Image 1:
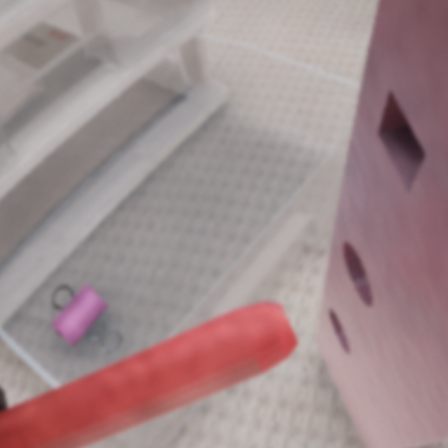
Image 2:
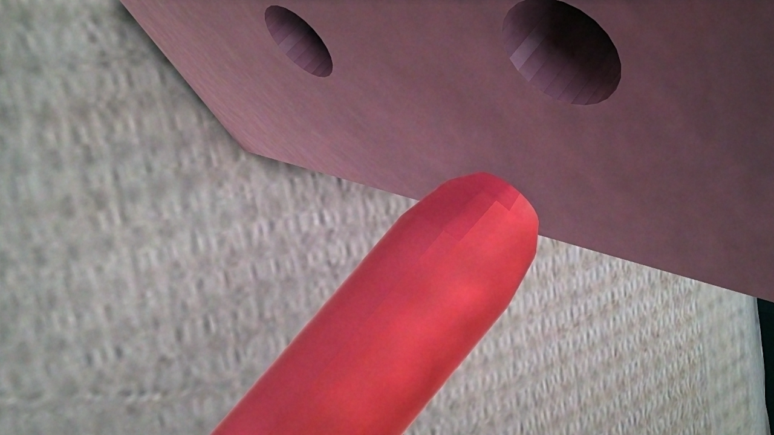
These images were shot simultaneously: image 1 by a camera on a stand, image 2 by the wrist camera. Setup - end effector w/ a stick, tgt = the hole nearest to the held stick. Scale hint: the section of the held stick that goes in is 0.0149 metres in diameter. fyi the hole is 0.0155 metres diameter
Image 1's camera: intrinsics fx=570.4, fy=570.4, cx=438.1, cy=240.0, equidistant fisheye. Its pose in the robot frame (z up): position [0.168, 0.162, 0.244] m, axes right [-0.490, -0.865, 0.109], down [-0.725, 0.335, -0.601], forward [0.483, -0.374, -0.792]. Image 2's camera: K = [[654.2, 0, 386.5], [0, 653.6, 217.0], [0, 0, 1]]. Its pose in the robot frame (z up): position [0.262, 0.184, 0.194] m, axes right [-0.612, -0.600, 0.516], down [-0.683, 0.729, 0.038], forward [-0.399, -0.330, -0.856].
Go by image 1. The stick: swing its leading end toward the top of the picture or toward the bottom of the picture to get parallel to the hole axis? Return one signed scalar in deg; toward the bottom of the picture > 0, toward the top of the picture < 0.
1
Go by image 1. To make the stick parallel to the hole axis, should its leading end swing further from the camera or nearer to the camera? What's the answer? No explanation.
Further
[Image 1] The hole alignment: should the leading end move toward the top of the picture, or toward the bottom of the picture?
Up
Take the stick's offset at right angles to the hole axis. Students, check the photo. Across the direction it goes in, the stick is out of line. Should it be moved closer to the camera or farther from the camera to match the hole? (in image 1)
Farther
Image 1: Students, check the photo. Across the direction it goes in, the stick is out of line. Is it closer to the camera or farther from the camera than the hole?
Closer
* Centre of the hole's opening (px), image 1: (357, 274)
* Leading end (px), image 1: (290, 323)
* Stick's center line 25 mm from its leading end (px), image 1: (183, 367)
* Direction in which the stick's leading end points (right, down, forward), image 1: [0.88, -0.36, 0.29]
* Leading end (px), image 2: (504, 201)
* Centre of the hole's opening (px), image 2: (558, 54)
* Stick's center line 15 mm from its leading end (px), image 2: (417, 301)
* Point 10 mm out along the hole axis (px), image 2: (513, 112)
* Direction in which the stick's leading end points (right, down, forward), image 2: [0.66, -0.70, 0.27]
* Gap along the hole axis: 18 mm
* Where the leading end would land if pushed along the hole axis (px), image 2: (587, 91)
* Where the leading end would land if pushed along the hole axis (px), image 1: (368, 292)
